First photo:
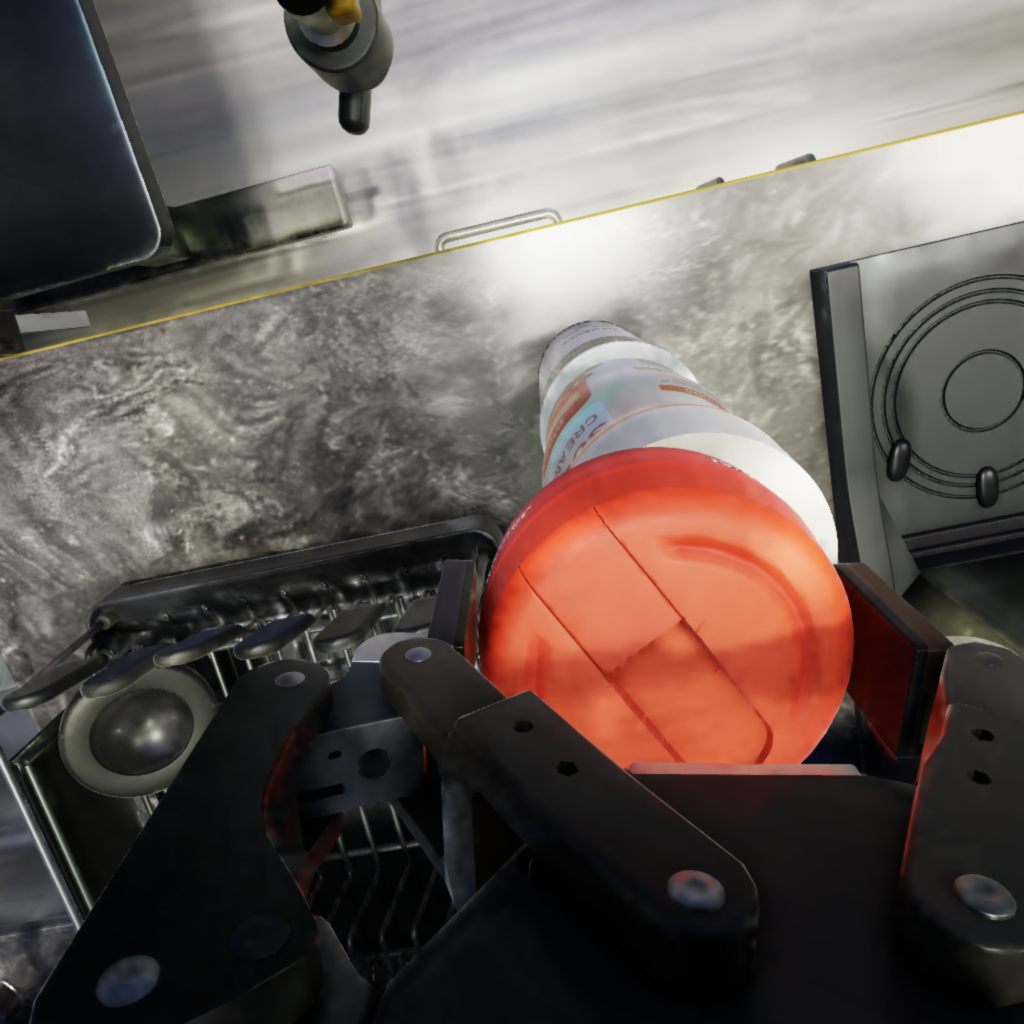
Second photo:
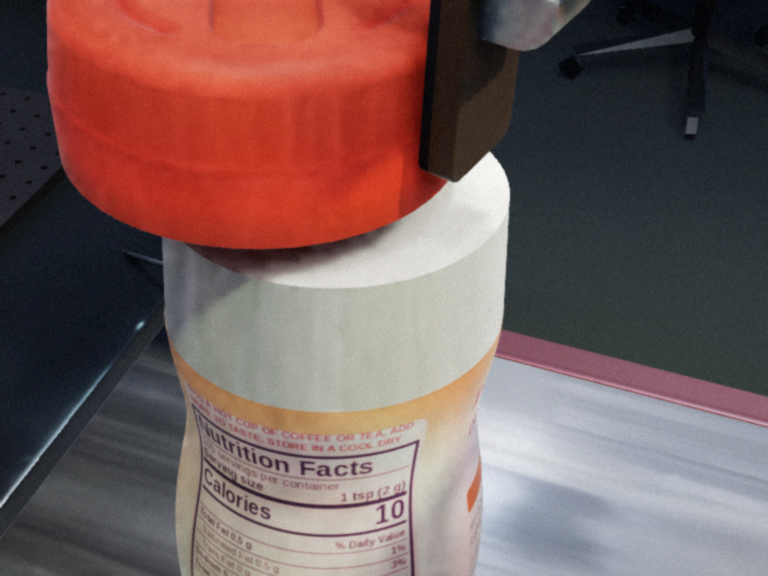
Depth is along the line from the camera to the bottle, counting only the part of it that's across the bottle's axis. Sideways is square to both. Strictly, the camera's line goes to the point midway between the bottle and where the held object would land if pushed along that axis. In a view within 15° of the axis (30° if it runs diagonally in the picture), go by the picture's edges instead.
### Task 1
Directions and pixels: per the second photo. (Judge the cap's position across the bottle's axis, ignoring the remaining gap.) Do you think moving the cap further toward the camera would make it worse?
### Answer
No
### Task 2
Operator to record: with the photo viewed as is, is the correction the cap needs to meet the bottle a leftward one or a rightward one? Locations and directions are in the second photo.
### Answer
Rightward
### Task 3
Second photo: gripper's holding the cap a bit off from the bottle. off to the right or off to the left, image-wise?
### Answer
to the left
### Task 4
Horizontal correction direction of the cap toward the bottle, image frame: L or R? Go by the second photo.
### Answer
R
